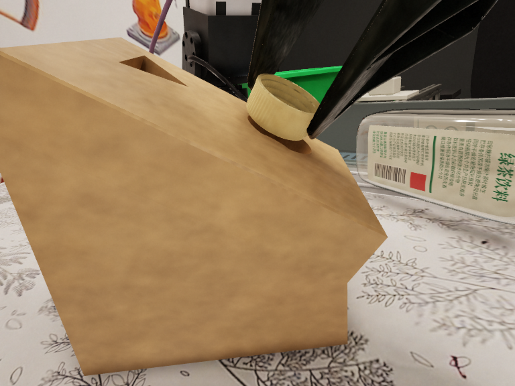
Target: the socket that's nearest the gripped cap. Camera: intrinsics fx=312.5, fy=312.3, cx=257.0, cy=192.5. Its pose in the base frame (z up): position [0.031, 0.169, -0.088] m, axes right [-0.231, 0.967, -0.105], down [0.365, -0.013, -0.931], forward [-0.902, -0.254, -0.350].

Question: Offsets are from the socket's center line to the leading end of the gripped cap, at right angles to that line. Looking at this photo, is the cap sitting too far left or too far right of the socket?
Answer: It's sitting too far left.
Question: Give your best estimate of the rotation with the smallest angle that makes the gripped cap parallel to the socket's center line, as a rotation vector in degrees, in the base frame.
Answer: [1, -8, 6]
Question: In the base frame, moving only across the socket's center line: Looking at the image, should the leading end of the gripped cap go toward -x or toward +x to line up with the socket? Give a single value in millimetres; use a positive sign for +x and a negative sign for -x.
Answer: -0.3
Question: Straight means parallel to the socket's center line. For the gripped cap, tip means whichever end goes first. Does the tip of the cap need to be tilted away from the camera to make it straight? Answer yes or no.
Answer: no
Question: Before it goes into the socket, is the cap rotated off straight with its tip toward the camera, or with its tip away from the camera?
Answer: It's rotated with its tip away from the camera.
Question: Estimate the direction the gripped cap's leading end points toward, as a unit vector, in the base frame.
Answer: [-0.17, -0.56, -0.81]
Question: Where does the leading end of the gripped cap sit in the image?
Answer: [276, 120]
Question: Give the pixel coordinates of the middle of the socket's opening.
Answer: [280, 133]
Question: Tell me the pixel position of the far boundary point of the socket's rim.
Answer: [283, 126]
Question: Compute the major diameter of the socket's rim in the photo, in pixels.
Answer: 72 px
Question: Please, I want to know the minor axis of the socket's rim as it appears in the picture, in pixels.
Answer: 18 px
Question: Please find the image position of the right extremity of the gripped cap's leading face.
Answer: [305, 137]
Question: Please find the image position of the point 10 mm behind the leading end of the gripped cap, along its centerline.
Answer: [287, 100]
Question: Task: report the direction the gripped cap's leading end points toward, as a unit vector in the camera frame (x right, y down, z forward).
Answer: [-0.42, 0.70, 0.58]
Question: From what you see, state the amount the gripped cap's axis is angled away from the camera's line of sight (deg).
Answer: 67°
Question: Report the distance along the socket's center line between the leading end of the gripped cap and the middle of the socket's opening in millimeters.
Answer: 4.0 mm
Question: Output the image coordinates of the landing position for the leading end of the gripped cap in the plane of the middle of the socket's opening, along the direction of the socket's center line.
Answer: [271, 128]
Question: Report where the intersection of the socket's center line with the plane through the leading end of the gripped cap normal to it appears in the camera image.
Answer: [284, 125]
